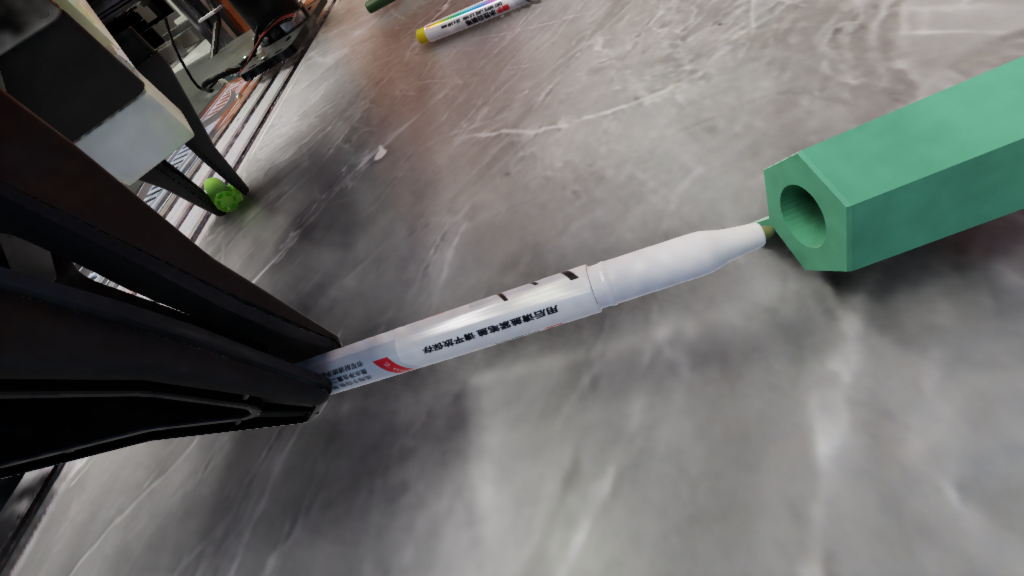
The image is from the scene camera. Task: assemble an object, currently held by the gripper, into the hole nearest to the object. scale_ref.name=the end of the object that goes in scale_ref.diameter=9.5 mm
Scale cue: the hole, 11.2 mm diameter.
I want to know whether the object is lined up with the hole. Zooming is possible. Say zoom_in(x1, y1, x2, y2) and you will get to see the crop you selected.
zoom_in(590, 60, 890, 360)
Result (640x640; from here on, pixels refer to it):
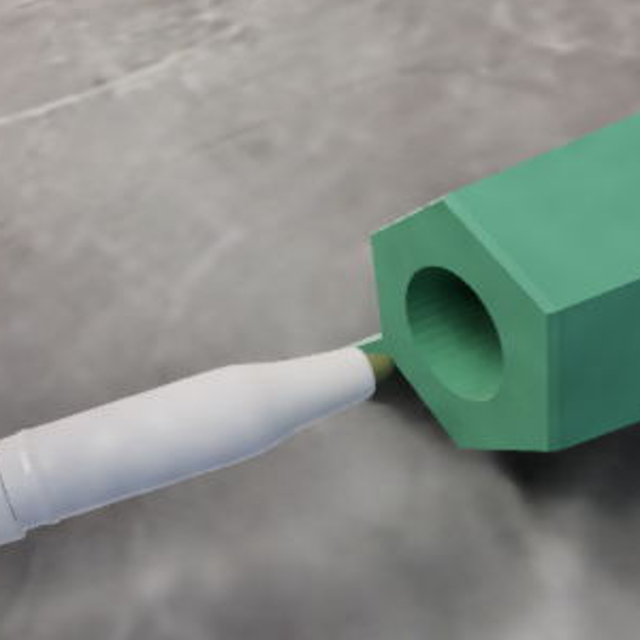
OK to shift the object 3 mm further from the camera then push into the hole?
Not yet. That move goes the wrong way. Tilt the object's rear end 4° toward the bottom of the picture and 6° nearer to the camera, pivoting on its leading end. Shift the object 3 mm nearer to the camera. Then guide it straight in.
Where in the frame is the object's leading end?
[394, 361]
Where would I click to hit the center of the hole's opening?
[451, 334]
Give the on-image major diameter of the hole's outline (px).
146
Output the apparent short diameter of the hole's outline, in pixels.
80
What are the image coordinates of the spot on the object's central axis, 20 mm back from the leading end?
[144, 442]
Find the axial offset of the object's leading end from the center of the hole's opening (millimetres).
3
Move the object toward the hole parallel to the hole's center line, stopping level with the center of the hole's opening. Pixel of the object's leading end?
[436, 344]
